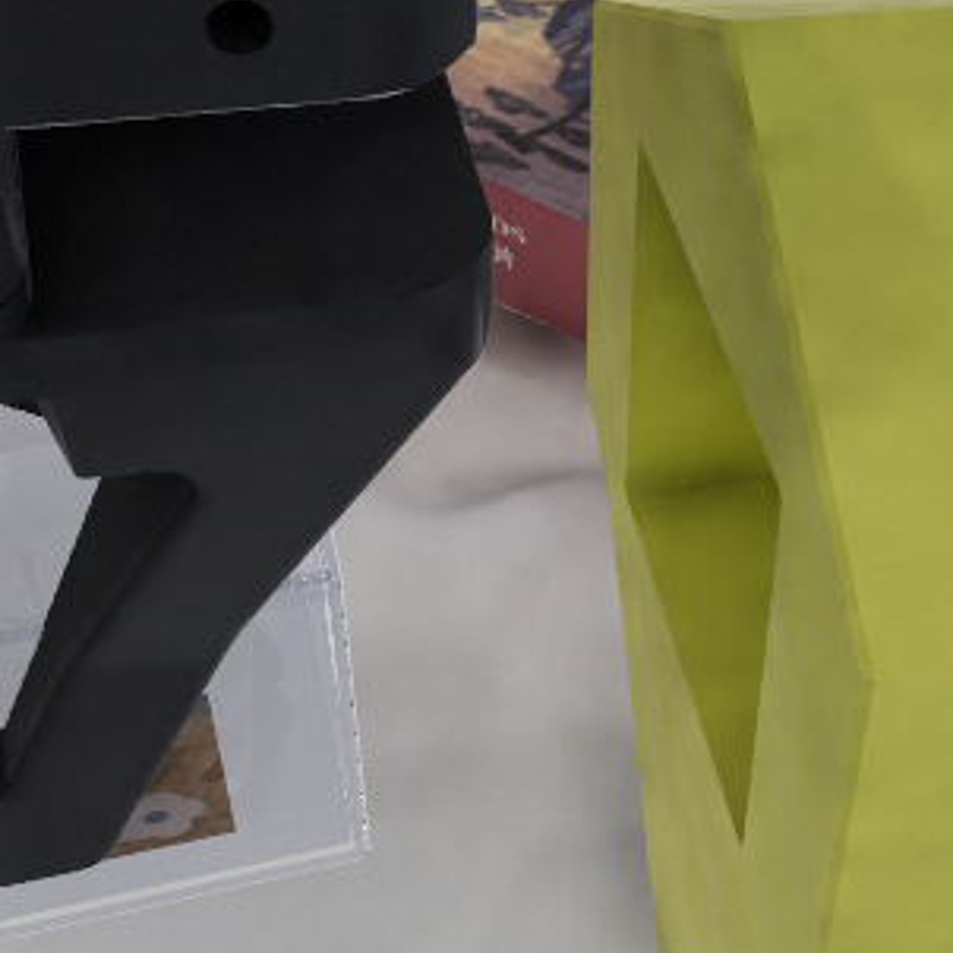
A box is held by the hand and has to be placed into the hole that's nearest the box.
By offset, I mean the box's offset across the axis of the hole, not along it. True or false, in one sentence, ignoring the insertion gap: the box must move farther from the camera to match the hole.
False, it must not move farther from the camera.
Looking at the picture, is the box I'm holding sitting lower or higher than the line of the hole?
higher
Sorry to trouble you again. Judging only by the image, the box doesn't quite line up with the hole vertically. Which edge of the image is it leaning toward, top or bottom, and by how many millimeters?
Top, 2.7 mm
